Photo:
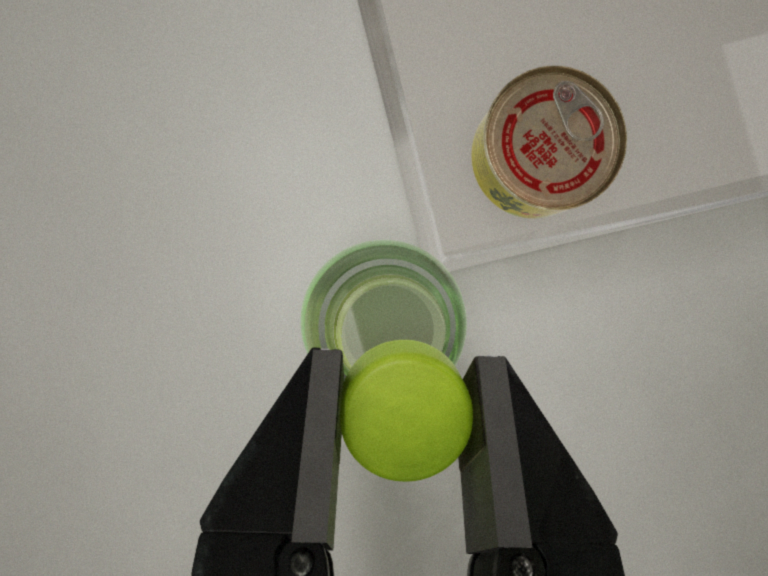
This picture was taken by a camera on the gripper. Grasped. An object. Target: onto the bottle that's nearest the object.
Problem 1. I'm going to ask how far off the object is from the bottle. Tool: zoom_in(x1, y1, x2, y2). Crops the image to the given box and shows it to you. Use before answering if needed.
zoom_in(200, 216, 560, 576)
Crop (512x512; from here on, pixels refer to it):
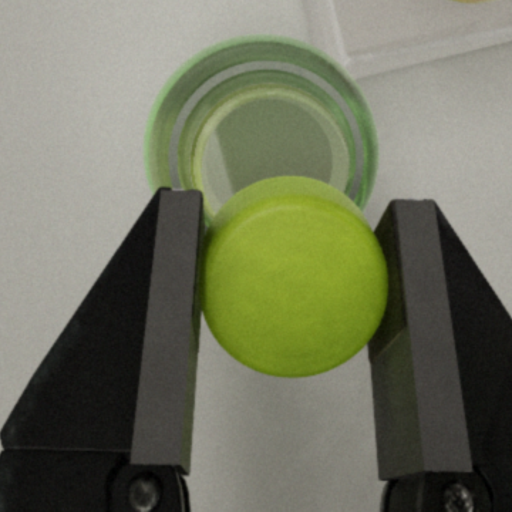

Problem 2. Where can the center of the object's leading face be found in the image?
[288, 261]

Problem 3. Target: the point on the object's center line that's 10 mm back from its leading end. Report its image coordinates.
[293, 285]

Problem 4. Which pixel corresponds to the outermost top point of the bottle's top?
[274, 96]

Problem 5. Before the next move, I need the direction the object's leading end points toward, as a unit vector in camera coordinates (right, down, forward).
[-0.03, -0.12, 0.99]

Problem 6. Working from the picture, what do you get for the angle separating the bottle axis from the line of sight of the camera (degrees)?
7°

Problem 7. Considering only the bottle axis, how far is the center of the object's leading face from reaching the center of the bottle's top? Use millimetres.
Hard to tell when looking along the axis: about 0 to 12 mm. A look from the side would settle it.

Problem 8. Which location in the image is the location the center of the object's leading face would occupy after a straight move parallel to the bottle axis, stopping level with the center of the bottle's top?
[287, 258]

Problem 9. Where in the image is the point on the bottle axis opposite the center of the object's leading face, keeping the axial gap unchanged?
[275, 171]

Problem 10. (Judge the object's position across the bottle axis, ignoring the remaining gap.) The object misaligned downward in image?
Yes

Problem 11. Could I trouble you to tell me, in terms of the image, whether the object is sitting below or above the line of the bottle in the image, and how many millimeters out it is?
Below, 15.3 mm

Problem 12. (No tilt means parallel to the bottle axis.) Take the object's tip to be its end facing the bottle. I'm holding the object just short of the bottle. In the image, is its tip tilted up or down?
Up

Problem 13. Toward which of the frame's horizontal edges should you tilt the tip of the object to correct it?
Toward the bottom edge

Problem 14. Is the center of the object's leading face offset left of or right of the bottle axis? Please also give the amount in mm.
Right, 2.2 mm

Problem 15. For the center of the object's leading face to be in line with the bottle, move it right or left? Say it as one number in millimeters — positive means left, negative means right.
2.2

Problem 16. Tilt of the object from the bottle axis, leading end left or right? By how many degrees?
0°
